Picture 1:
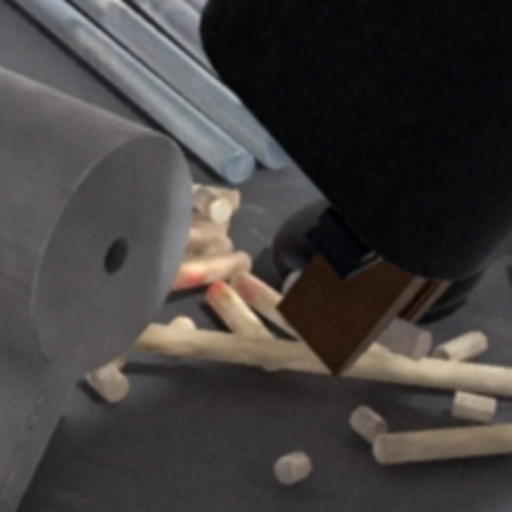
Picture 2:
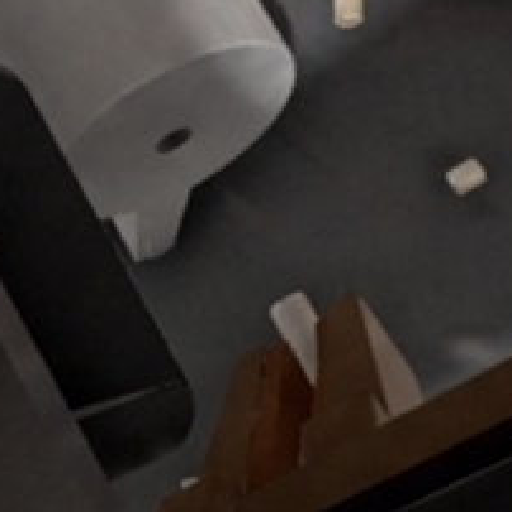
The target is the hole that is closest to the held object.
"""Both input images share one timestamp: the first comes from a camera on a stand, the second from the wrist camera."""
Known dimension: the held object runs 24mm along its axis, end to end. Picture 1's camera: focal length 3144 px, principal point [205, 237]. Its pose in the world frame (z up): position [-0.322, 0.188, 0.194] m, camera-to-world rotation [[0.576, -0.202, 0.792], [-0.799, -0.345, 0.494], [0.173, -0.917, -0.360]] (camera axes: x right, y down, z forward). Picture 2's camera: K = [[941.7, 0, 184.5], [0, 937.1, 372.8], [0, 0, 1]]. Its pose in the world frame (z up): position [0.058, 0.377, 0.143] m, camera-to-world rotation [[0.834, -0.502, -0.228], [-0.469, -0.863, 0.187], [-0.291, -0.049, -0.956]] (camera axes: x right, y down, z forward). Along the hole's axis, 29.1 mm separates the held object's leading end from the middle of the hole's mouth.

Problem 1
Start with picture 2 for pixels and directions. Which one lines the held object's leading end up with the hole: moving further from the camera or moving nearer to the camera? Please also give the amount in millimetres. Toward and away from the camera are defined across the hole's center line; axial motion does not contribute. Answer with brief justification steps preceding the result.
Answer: Picture 2: leading end at [285, 301], hole at [174, 140]
Picture 1: leading end at [291, 284], hole at [116, 255]
Let g be the gap along the axis, d the offset away from picture 2's camera, and s the offset to the right in picture 2
s ≈ 2.2 mm
In picture 2 it looks 24.3 mm out along the axis: 0.92 g + 0.39 d = 24.3
In picture 1 it looks -6.5 mm across the axis (down is positive): 0.94 d - 0.33 s = -6.5
Solving: g = 29.0 mm, d = -6.1 mm
=> 6.1 mm further

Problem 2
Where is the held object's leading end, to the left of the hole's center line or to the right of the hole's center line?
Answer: right
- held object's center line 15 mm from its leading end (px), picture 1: [374, 324]
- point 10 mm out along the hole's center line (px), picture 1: [169, 279]
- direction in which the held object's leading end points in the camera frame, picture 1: [-0.78, -0.37, 0.50]
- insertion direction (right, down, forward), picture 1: [-0.80, -0.34, 0.49]
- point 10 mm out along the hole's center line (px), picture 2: [208, 199]
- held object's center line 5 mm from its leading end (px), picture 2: [304, 335]
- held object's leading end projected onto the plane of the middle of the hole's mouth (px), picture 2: [178, 116]
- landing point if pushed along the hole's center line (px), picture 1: [133, 216]

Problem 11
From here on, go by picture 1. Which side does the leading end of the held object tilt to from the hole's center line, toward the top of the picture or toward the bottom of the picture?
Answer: up
